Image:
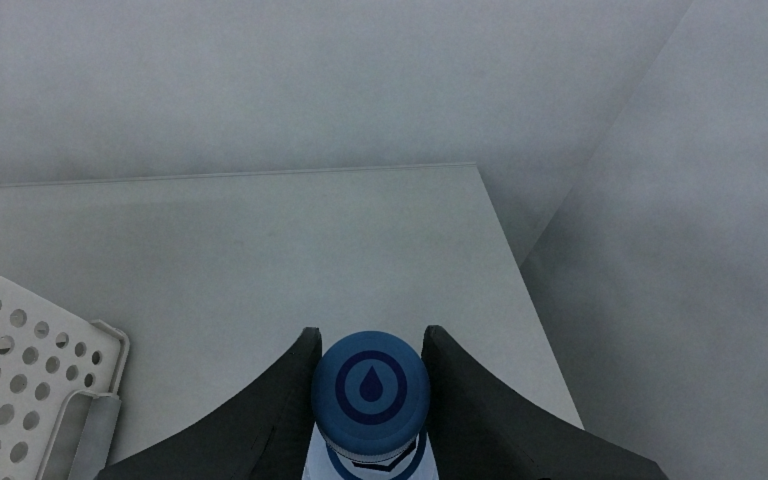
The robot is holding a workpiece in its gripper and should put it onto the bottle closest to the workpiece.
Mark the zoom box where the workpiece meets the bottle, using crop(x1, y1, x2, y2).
crop(260, 270, 470, 480)
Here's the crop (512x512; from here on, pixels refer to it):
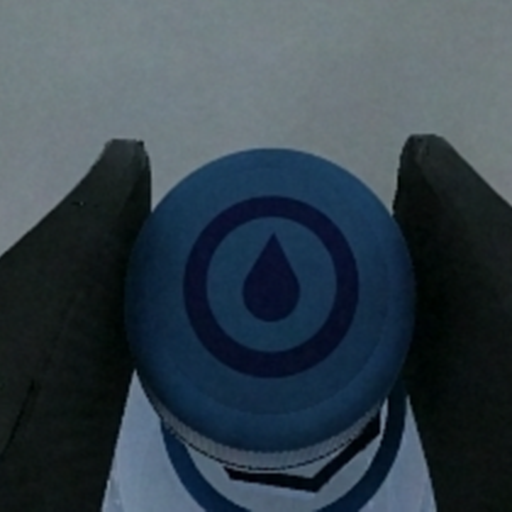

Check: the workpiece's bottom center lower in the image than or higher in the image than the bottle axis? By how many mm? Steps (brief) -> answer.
Bottom at (268, 315), bottle at (286, 372)
Gap along the axis ≈ 10.8 mm
Pushed straight on, it lands at (266, 336)
Its miss has a component of 35.5 px up in the image
Scale that way ≈ 8.8 px/mm
Offset = 35.5 / 8.8 = 4.0 mm
=> higher, 4.0 mm

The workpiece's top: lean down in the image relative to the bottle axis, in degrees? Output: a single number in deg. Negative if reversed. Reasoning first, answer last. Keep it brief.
Bottom at (268, 315)
10 mm back along its center line: (270, 290)
If it were straight, that would be at (270, 291)
The difference has a component of 1.1 px up in the image
At about 9.84 px/mm, that's 1.1 / 9.84 = 0.1 mm
Its top leans asin(0.1 / 10) = 1° that way, so its bottom points down in the image
=> -1

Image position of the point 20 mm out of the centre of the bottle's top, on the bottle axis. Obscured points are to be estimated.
(294, 334)

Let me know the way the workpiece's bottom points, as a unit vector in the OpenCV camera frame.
[-0.05, 0.61, 0.79]

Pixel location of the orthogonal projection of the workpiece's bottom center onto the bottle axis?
(290, 353)
